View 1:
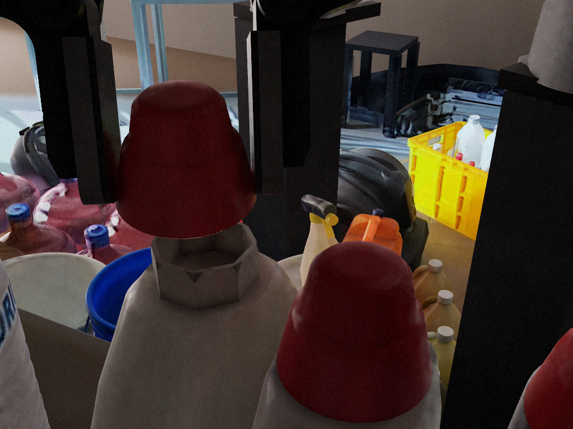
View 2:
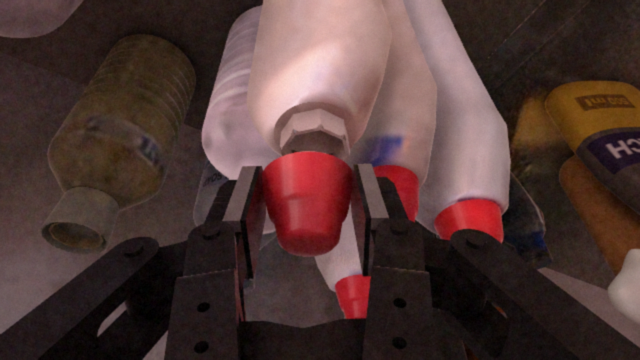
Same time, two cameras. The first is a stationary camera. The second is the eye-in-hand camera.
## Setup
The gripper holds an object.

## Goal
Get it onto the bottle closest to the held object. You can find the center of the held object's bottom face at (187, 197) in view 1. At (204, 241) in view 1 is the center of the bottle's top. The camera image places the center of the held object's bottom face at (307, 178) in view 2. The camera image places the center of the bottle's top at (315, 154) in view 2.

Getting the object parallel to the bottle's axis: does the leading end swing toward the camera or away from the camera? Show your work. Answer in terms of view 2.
If it were straight, the object would be seen about 48° from end-on
It's seen about 55° from end-on
Its tail end leans 55 - 48 = 7° away from the camera, so its leading end points toward the camera
Final answer: away
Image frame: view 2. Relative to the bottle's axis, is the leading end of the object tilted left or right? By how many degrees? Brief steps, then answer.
Leading end at (307, 178)
20 mm back along its center line: (308, 225)
If it were straight, that would be at (307, 221)
The difference has a component of 0.7 px right
At about 2.87 px/mm, that's 0.7 / 2.87 = 0.2 mm
Its tail end leans asin(0.2 / 20) = 1° that way, so its leading end points left
Final answer: left, 1 degree
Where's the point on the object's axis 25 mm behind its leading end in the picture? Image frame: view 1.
(179, 108)
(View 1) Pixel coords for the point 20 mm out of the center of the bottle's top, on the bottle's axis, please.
(198, 173)
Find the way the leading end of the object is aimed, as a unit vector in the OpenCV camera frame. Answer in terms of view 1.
[-0.03, 0.80, 0.61]
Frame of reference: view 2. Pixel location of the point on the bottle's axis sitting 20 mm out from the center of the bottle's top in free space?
(316, 192)
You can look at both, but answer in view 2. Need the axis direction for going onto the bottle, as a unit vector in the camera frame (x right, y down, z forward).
[-0.02, -0.75, 0.67]
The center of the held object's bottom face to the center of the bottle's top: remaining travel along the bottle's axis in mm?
13.4 mm
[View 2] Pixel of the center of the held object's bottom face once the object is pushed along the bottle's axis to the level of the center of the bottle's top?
(307, 154)
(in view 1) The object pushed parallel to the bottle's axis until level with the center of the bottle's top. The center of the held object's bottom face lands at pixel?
(191, 242)
